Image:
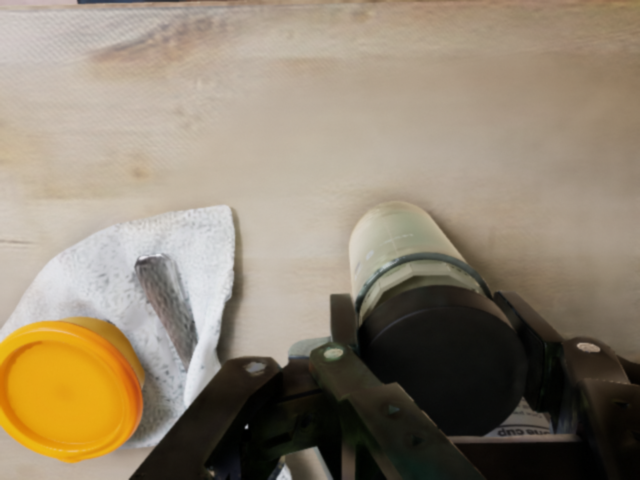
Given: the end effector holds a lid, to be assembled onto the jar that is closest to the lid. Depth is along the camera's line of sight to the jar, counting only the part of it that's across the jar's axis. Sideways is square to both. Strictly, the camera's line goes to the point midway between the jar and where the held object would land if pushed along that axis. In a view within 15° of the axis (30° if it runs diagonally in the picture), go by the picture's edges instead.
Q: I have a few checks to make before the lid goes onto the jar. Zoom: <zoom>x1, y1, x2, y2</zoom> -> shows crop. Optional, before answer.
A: <zoom>290, 210, 550, 470</zoom>
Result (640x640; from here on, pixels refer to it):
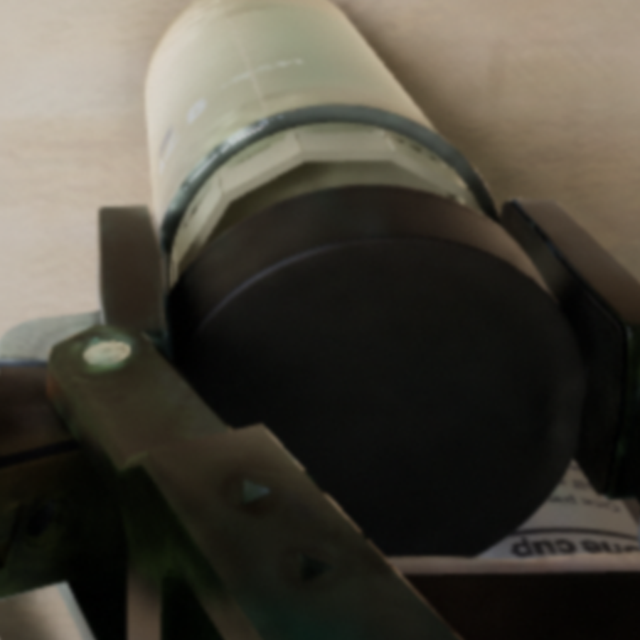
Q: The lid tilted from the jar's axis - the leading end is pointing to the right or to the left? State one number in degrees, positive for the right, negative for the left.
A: 0
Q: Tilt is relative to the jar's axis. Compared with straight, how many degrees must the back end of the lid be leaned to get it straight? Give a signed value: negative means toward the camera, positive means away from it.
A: -7°
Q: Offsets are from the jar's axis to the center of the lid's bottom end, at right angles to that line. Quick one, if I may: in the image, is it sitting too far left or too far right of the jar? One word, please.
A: left
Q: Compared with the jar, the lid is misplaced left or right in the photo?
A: Left
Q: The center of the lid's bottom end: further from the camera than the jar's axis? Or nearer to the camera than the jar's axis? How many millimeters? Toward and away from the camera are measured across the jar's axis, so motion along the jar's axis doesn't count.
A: further, 2 mm
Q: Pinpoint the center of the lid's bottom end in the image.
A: [348, 363]
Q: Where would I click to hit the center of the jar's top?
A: [343, 305]
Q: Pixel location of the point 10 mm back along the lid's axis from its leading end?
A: [368, 415]
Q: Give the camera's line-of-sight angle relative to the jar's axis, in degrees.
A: 29 deg
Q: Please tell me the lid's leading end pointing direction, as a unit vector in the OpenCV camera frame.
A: [-0.02, -0.39, 0.92]
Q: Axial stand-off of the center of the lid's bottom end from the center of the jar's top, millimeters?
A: 10 mm
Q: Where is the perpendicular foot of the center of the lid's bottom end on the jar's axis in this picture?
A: [358, 344]
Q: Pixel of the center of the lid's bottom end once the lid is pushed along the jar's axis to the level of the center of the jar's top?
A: [334, 323]
